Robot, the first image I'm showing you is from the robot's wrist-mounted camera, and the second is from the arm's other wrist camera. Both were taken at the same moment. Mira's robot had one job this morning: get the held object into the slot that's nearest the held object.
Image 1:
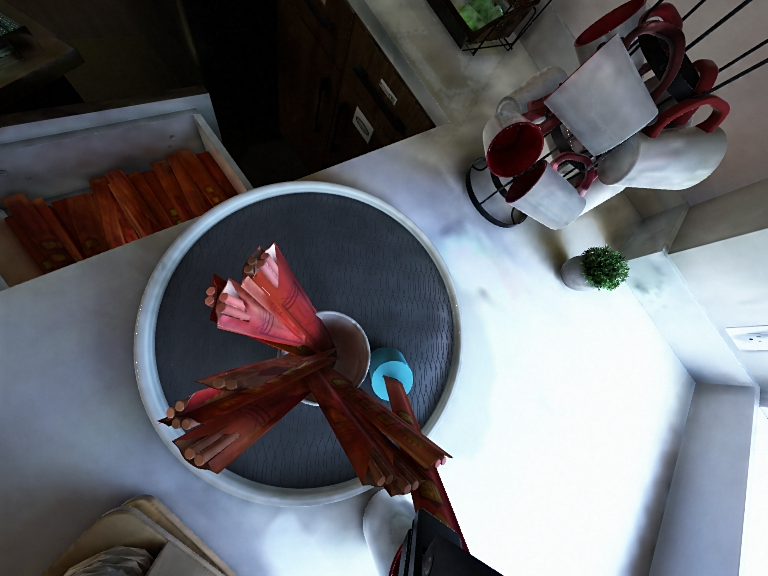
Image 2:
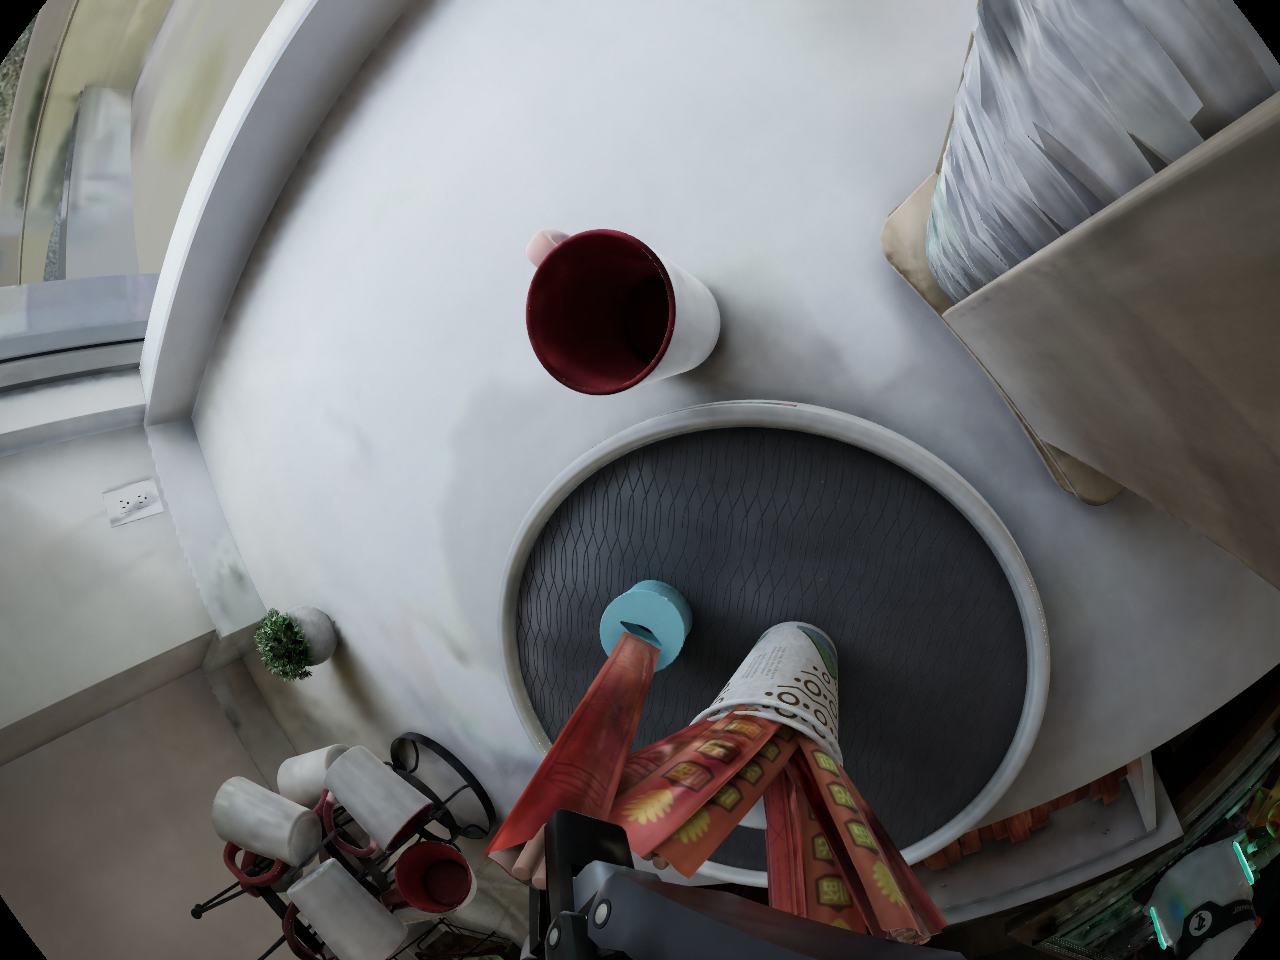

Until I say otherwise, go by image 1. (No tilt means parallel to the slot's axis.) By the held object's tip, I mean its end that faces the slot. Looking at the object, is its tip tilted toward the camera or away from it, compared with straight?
away
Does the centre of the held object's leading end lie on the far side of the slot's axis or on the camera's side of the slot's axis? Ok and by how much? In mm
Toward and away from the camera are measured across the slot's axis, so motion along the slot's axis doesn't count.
camera's side, 4.7 mm
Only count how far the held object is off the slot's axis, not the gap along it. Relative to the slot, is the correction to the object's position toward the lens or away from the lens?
Away from the lens
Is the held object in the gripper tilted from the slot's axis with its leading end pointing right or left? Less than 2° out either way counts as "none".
none
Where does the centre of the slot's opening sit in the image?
(392, 380)
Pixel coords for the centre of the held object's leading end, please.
(391, 378)
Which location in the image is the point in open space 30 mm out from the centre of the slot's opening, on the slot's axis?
(396, 393)
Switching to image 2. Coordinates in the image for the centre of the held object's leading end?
(642, 640)
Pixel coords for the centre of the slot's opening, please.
(641, 632)
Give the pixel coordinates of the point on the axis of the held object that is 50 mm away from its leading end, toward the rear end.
(631, 665)
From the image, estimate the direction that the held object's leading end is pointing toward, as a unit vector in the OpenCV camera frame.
[0.12, 0.03, 0.99]
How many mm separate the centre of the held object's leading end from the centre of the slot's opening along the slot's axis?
Unclear from this far: probably 0 to 25 mm. A closer look would help.
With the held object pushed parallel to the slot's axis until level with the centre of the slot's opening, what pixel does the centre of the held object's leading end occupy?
(643, 639)
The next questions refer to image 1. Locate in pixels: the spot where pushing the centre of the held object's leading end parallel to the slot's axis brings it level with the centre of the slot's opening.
(391, 377)
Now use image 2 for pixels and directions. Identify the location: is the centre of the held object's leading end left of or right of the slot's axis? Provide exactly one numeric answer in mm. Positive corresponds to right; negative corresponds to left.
0.9
